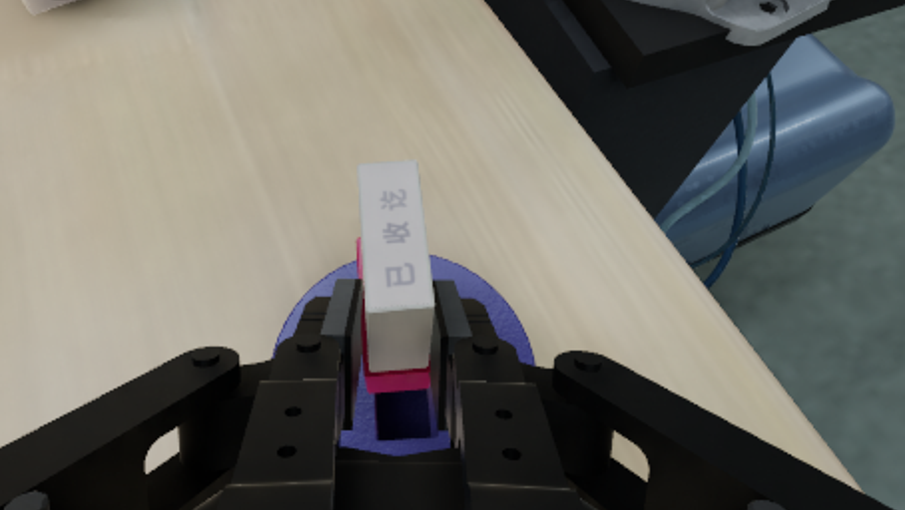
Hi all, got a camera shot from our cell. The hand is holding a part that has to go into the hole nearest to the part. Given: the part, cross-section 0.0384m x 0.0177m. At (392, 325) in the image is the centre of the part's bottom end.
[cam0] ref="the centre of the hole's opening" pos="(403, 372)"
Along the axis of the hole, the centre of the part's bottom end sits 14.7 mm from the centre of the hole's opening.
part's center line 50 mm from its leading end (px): (393, 259)
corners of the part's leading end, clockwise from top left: (359, 267), (416, 262), (429, 388), (367, 394)
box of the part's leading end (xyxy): [359, 262, 429, 394]
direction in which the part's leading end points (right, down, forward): [0.00, 0.47, 0.89]
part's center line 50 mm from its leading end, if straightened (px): (392, 252)
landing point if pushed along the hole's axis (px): (393, 340)
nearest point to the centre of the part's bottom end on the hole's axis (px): (403, 358)

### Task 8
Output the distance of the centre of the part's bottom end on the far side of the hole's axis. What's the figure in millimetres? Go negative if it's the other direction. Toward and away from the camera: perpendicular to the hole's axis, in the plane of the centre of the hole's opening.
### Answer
10

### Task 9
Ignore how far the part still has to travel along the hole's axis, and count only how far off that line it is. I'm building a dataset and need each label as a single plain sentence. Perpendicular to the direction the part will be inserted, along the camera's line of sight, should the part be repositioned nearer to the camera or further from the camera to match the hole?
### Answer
It should be repositioned nearer to the camera.

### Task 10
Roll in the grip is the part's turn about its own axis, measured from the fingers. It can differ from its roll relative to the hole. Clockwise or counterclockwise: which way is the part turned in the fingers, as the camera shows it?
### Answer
counterclockwise

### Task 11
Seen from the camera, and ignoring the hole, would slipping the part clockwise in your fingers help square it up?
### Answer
Yes

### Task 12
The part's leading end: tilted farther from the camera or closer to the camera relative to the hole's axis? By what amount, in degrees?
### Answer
farther, 2.1°

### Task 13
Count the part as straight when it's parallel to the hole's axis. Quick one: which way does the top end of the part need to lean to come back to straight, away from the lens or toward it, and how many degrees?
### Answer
Away from the lens, 2.1°
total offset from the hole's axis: 11 mm
